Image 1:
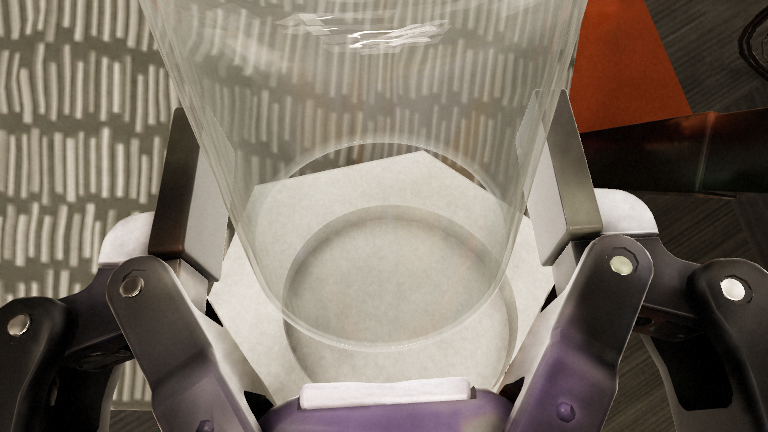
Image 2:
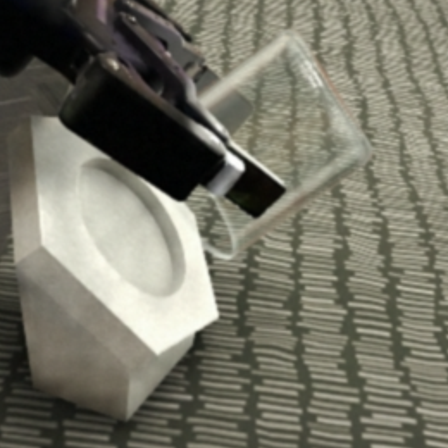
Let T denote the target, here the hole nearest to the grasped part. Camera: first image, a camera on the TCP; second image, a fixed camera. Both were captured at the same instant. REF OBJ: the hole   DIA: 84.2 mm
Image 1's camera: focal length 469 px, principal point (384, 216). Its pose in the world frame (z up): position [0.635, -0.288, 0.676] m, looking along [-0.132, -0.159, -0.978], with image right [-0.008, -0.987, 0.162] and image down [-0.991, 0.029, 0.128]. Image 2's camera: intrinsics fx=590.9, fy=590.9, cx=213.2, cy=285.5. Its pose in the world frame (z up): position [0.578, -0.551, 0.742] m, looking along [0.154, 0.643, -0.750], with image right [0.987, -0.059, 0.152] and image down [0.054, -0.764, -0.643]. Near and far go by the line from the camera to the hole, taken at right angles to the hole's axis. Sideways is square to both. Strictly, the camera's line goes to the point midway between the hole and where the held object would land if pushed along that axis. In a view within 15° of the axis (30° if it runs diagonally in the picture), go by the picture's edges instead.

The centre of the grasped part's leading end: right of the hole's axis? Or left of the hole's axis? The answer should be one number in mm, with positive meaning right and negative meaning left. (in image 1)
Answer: -12.7
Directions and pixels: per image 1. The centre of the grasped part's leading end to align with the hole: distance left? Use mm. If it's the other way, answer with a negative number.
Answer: -12.7
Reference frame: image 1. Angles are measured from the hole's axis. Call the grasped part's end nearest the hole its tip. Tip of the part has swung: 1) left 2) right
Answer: 2
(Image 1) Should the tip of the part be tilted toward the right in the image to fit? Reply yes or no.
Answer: no
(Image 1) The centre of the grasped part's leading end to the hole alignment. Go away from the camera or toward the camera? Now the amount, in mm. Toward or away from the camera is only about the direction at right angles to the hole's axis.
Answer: toward, 6.0 mm
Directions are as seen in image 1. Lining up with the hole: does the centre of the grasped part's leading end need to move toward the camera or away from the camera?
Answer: toward
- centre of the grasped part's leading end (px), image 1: (380, 229)
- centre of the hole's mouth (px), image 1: (402, 298)
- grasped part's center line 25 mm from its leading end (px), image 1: (377, 175)
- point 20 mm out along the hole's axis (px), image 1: (411, 271)
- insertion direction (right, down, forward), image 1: [-0.11, 0.59, 0.80]
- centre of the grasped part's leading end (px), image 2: (189, 196)
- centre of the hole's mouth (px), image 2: (135, 226)
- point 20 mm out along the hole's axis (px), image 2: (163, 208)
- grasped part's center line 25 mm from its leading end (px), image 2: (226, 169)
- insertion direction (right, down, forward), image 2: [-0.79, 0.43, 0.44]
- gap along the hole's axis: 30.0 mm
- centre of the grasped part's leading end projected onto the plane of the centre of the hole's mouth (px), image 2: (148, 223)
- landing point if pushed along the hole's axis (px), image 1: (371, 275)
